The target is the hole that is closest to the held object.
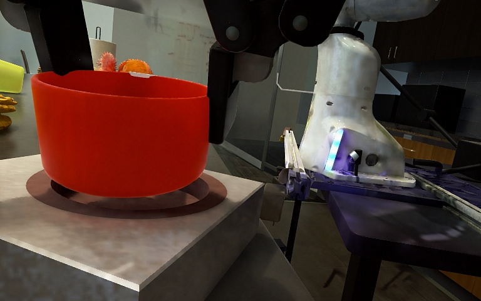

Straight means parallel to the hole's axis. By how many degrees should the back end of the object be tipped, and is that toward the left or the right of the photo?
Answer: 3°, toward the right.
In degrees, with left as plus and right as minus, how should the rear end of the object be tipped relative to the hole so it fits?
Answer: -3°
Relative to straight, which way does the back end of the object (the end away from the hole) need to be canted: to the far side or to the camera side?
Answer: Far side
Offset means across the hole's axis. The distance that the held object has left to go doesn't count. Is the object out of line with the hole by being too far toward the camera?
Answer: Yes
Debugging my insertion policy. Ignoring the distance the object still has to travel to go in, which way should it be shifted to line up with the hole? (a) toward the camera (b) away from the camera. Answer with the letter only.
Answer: b
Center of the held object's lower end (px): (130, 167)
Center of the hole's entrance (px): (136, 181)
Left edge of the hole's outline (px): (52, 177)
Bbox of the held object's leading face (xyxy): [48, 145, 201, 200]
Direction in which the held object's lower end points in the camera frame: [-0.12, 0.94, 0.30]
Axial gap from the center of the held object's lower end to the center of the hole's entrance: 7.8 mm
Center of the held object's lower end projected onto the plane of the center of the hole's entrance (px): (128, 186)
